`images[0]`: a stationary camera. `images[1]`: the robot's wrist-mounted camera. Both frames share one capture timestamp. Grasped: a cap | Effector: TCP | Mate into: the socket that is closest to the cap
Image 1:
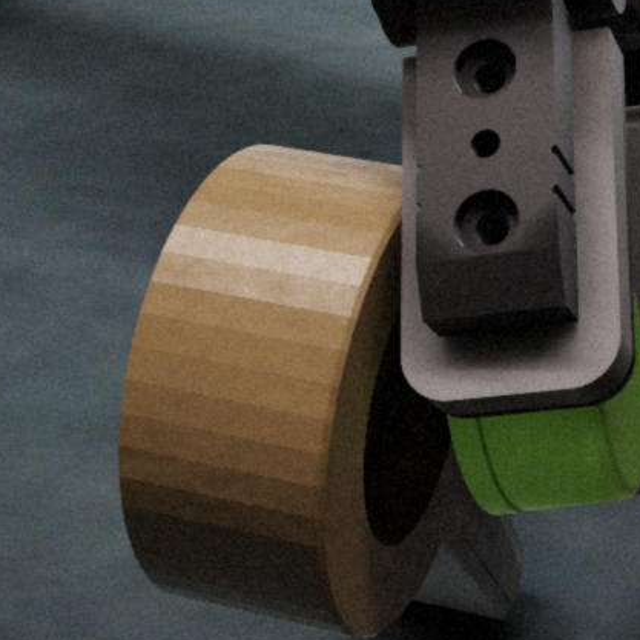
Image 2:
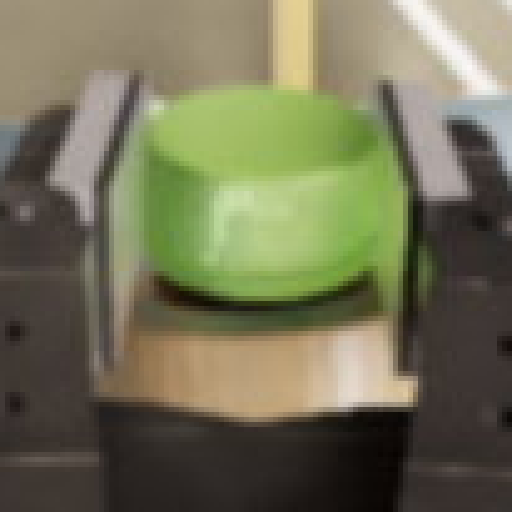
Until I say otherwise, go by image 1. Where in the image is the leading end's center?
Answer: [482, 376]
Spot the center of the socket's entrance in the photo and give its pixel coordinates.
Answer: [417, 406]
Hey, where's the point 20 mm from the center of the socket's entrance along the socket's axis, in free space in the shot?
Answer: [593, 441]
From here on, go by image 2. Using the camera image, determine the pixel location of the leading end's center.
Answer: [260, 240]
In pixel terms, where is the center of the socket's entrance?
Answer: [262, 279]
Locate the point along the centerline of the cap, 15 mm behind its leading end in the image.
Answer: [262, 133]
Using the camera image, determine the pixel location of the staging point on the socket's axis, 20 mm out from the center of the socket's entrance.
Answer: [252, 130]
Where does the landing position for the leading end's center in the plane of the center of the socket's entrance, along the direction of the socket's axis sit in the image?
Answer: [263, 288]
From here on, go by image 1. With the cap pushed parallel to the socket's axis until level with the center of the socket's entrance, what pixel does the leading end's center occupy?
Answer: [428, 365]
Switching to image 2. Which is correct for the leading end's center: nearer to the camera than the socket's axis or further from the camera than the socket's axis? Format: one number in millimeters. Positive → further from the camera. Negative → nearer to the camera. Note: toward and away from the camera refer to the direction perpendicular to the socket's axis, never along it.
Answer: -5
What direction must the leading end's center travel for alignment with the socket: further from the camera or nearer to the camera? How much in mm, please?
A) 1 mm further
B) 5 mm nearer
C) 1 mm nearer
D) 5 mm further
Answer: D
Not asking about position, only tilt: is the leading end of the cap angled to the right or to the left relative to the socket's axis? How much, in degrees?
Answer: left, 4°
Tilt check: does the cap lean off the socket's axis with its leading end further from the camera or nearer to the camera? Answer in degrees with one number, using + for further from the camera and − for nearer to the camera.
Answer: +16
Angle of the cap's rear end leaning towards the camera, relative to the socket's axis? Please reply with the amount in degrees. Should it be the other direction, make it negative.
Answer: +16
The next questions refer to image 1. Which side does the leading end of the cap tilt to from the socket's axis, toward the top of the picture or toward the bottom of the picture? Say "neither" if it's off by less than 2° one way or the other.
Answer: down
